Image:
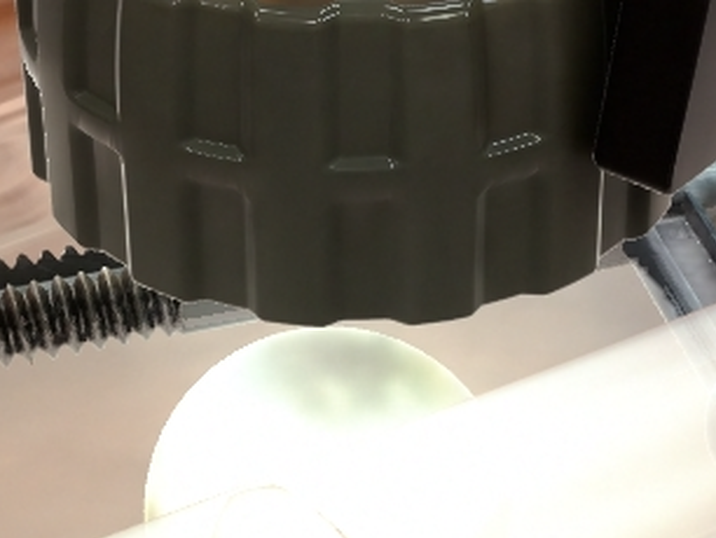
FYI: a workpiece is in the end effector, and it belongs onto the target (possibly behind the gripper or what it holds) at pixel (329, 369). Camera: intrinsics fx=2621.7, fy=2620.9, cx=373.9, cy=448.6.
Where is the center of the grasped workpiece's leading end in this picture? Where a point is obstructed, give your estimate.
[359, 143]
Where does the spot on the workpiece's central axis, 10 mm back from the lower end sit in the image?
[358, 49]
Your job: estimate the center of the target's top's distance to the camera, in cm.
24.9 cm
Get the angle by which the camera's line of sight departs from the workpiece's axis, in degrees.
58
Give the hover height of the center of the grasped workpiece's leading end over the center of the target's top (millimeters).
19
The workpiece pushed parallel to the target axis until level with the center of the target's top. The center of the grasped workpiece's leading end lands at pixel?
[358, 309]
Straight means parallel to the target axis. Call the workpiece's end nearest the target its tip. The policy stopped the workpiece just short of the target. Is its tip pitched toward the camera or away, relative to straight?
Its tip is pitched toward the camera.
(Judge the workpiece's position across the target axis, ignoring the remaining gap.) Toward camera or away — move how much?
9 mm toward the camera.
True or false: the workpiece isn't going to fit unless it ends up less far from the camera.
True
